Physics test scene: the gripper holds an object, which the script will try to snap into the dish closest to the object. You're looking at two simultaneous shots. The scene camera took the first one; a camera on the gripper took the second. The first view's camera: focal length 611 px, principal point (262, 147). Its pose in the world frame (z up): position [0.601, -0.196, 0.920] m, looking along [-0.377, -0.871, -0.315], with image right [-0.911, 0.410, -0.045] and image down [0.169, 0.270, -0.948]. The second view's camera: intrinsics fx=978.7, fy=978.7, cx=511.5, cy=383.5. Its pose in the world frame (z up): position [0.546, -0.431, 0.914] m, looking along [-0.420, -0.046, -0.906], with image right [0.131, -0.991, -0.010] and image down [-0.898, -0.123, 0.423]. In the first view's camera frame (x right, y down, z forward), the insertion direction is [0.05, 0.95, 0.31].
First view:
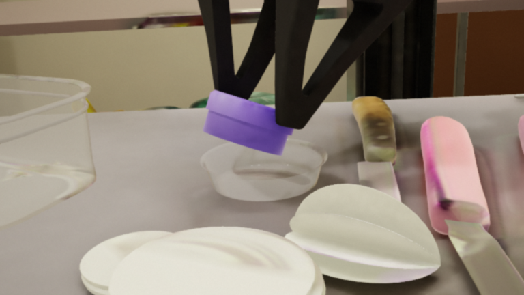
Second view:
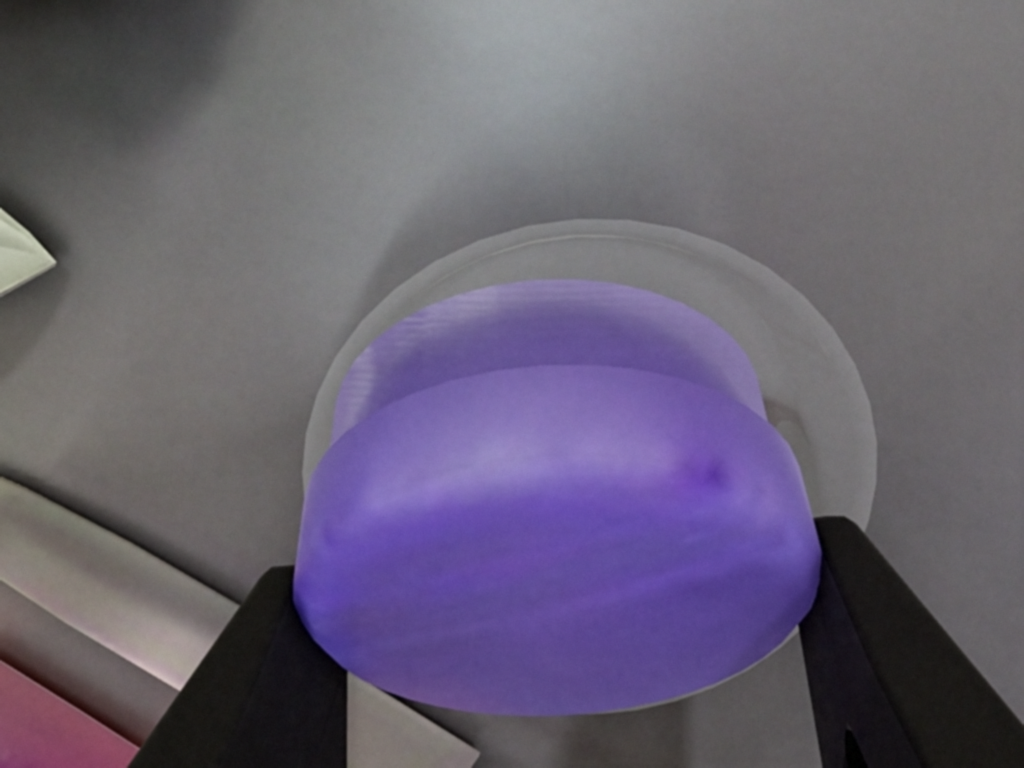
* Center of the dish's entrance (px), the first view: (263, 157)
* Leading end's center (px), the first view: (242, 142)
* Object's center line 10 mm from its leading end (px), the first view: (248, 121)
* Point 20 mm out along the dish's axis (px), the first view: (261, 116)
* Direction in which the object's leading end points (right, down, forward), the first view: [-0.30, 0.95, 0.06]
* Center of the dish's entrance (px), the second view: (588, 496)
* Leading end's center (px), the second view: (546, 429)
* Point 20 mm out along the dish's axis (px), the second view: (601, 616)
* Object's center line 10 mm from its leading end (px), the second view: (552, 525)
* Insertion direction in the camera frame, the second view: [0.01, -0.42, 0.91]
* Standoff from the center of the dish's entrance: 11.3 mm
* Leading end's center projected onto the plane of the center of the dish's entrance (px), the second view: (544, 377)
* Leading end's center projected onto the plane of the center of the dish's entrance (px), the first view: (243, 166)
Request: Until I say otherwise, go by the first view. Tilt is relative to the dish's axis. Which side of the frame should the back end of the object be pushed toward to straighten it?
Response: Left
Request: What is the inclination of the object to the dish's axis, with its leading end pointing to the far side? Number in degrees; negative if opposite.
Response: -14.6
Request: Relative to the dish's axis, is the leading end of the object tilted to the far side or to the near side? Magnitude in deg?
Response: 14.6 deg to the near side
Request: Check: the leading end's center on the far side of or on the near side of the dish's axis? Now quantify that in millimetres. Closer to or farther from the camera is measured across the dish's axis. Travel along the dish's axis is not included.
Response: 11.0 mm to the near side
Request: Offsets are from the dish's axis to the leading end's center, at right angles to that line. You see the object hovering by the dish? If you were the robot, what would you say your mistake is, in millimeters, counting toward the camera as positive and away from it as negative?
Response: +11.0 mm
